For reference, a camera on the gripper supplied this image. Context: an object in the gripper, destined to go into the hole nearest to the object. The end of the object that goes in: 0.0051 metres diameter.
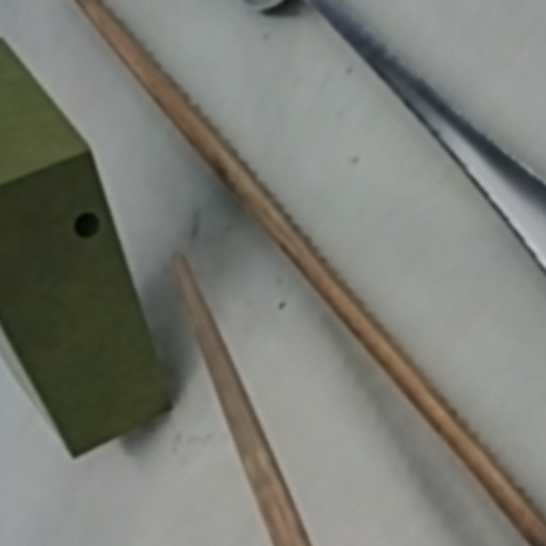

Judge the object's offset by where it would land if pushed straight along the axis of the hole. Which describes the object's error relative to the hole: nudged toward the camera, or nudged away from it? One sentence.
It's nudged away from the camera.

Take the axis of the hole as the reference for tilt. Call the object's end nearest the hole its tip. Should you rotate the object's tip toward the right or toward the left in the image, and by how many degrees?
Toward the left, 12.9°

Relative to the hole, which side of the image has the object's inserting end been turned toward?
Right

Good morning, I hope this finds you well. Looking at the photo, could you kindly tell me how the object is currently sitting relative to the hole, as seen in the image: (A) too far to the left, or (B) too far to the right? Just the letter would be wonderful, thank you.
B

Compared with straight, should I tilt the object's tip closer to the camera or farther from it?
Closer to the camera.

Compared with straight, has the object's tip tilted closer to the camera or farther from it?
Farther from the camera.
